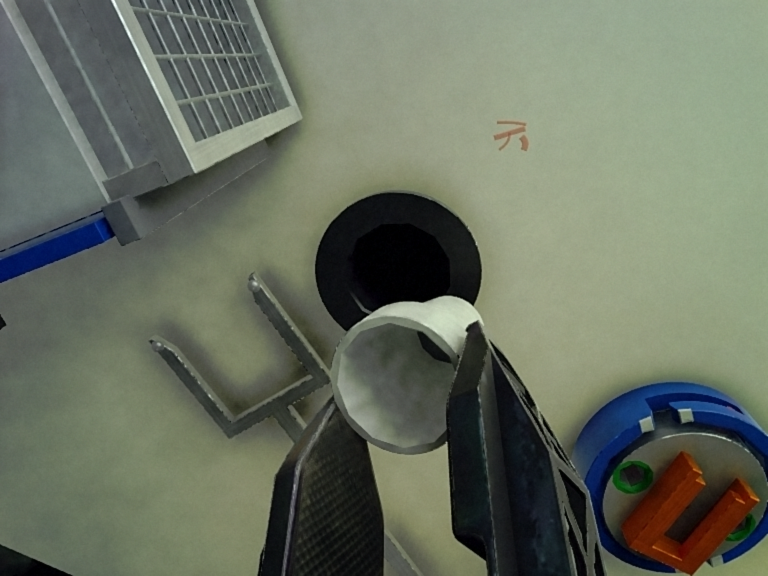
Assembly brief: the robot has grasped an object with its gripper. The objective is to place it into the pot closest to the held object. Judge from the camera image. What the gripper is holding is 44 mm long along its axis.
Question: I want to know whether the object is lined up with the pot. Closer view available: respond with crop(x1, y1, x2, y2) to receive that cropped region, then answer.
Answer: crop(350, 140, 650, 440)
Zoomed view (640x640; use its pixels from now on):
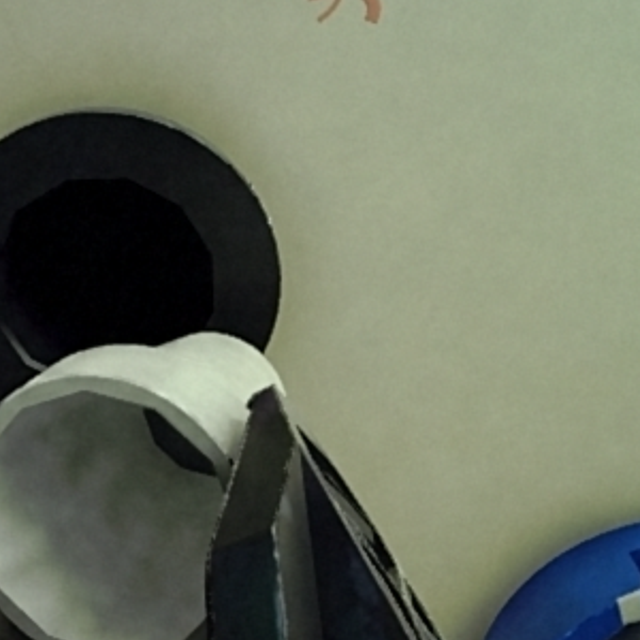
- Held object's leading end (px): [213, 405]
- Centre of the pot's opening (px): [101, 286]
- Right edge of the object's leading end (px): [289, 416]
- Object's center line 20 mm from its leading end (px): [168, 453]
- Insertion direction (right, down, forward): [0.07, -0.35, 0.93]
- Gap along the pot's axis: 13 mm
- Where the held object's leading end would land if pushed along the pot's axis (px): [211, 367]
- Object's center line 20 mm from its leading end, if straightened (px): [217, 474]
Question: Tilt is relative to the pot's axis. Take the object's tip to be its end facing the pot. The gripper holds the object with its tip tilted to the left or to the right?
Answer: The tip is tilted to the right.
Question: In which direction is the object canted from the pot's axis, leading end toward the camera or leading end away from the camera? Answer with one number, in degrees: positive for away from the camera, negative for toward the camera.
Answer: +6
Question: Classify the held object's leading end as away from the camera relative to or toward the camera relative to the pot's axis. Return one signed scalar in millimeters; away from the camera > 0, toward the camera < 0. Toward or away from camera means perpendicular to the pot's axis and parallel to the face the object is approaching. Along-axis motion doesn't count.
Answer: +11
